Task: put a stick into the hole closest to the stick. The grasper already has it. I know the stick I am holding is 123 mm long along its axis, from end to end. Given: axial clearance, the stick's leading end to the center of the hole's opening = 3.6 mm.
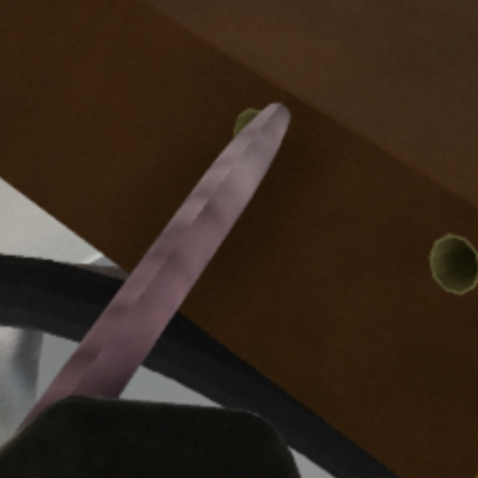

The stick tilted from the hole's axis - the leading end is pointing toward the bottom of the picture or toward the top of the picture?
Up
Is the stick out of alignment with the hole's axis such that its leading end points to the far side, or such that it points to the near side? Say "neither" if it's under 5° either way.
Far side
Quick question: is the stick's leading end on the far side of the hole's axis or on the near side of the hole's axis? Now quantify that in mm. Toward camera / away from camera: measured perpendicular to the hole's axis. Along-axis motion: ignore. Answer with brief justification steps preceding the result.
Leading end at (277, 115), hole at (254, 136)
Gap along the axis ≈ 3.6 mm
Pushed straight in, it lands at (302, 110)
Its miss has a component of 52.0 px to the near side
Scale that way ≈ 7.69 px/mm
Offset = 52.0 / 7.69 = 6.8 mm
Final answer: Near side, 6.8 mm
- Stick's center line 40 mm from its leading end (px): (126, 332)
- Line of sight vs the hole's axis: 43°
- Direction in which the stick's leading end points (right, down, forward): [0.32, -0.52, 0.79]
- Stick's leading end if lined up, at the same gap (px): (229, 142)
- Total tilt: 28°
